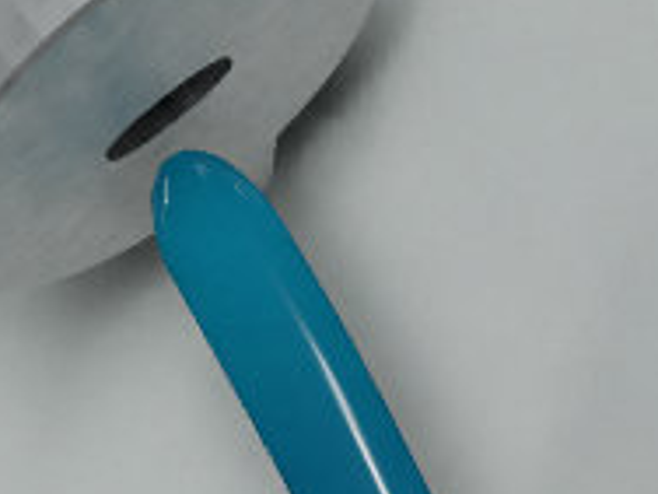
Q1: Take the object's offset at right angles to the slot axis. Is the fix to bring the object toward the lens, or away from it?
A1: Toward the lens, 4.3 mm.

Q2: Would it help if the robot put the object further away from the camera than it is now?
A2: No

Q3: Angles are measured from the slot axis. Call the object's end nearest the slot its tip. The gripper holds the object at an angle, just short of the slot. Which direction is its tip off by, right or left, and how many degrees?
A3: Right, 12 degrees

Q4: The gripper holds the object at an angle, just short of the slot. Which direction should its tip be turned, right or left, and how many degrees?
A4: Left, 12 degrees

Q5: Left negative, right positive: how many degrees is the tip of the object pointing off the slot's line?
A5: 12°

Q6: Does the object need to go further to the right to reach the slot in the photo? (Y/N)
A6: Y
